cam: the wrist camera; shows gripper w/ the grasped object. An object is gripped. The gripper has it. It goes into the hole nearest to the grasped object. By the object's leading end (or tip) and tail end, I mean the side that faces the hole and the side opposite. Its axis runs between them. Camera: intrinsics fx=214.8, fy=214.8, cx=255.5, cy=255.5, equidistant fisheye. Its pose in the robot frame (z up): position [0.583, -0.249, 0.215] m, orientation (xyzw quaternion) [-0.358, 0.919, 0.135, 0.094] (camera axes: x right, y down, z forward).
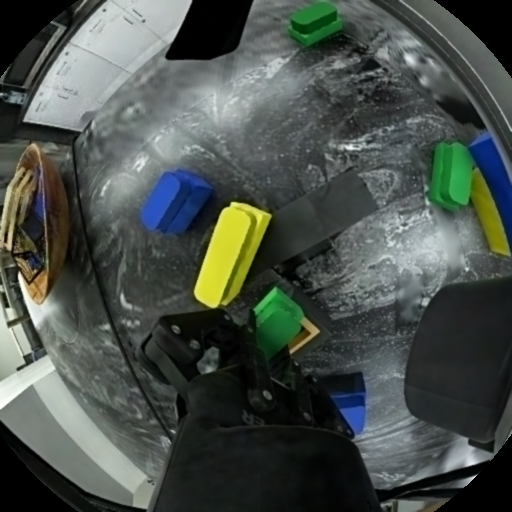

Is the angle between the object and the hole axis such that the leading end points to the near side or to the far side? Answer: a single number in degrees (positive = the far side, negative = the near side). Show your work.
Leading end at [264, 321]
30 mm back along its center line: [265, 338]
If it were straight, that would be at [255, 338]
The difference has a component of 3.4 px to the near side
At about 1.03 px/mm, that's 3.4 / 1.03 = 3.3 mm
Its tail end leans asin(3.3 / 30) = 6° that way, so its leading end points to the far side
Answer: 6
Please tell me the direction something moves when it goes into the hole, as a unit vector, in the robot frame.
[0.00, 0.00, -1.00]
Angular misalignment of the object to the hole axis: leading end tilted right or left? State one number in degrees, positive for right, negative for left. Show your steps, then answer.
Leading end at [264, 321]
30 mm back along its center line: [265, 338]
If it were straight, that would be at [255, 338]
The difference has a component of 9.1 px right
At about 1.28 px/mm, that's 9.1 / 1.28 = 7.1 mm
Its tail end leans asin(7.1 / 30) = 14° that way, so its leading end points left
Answer: -14
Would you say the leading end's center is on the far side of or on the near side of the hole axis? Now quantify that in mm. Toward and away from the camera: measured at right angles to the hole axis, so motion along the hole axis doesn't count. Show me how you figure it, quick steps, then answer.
Leading end at [264, 321], hole at [276, 341]
Gap along the axis ≈ 9.0 mm
Pushed straight in, it lands at [266, 317]
Its miss has a component of 19.2 px to the near side
Scale that way ≈ 0.87 px/mm
Offset = 19.2 / 0.87 = 22.1 mm
Answer: 22.1 mm to the near side
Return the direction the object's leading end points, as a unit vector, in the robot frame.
[0.17, 0.19, -0.97]
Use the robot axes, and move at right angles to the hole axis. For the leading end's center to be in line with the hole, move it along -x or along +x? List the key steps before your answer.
Move right ≈ 17.8 mm, along [-0.92, -0.40, 0.00]
Move to the far side ≈ 22.1 mm, along [-0.40, 0.92, 0.00]
x: 17.8 × -0.92 + 22.1 × -0.4 = -25.2 mm
Answer: -x
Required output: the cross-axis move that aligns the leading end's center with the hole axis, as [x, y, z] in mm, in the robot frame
[-25.1, 13.2, 0.0]
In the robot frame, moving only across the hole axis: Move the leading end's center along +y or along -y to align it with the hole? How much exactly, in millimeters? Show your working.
Move right ≈ 17.8 mm, along [-0.92, -0.40, 0.00]
Move to the far side ≈ 22.1 mm, along [-0.40, 0.92, 0.00]
y: 17.8 × -0.4 + 22.1 × 0.92 = 13.2 mm
Answer: 13.2 mm +y
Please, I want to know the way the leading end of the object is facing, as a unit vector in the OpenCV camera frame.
[0.01, -0.16, 0.99]
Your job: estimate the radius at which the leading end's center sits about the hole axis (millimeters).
28.4
